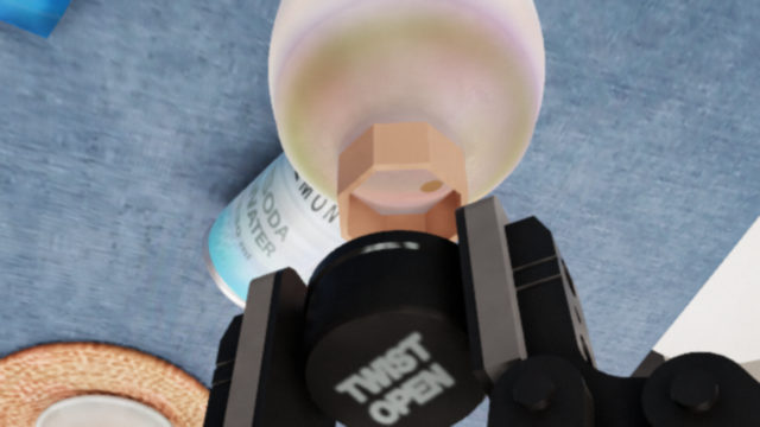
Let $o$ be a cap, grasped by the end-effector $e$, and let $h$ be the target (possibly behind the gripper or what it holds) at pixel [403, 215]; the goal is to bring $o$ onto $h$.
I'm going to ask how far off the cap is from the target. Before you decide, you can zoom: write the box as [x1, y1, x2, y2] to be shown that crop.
[220, 77, 570, 427]
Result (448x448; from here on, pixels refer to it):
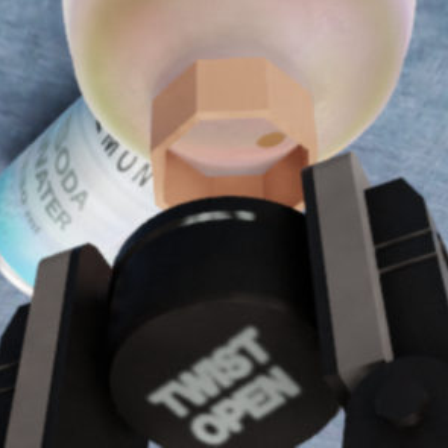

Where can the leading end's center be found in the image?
(231,290)

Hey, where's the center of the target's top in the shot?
(234,176)

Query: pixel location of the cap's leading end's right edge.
(353,288)

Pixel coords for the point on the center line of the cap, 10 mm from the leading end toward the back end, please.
(231,344)

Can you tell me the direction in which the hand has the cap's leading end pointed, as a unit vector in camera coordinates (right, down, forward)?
[0.02, -0.61, 0.79]

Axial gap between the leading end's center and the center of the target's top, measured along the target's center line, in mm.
26.9 mm

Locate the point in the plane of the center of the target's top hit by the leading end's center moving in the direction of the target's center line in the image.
(227,163)

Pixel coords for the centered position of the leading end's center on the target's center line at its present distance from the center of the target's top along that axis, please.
(239,304)

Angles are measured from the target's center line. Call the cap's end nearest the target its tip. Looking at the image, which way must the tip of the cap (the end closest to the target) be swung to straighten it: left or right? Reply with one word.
left

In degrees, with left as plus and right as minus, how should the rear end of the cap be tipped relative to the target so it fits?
-2°

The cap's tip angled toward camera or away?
away

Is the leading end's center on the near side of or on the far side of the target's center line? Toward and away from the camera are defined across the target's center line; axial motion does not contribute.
near side

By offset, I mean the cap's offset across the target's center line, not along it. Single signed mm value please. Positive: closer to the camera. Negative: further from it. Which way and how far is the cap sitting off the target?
2.8
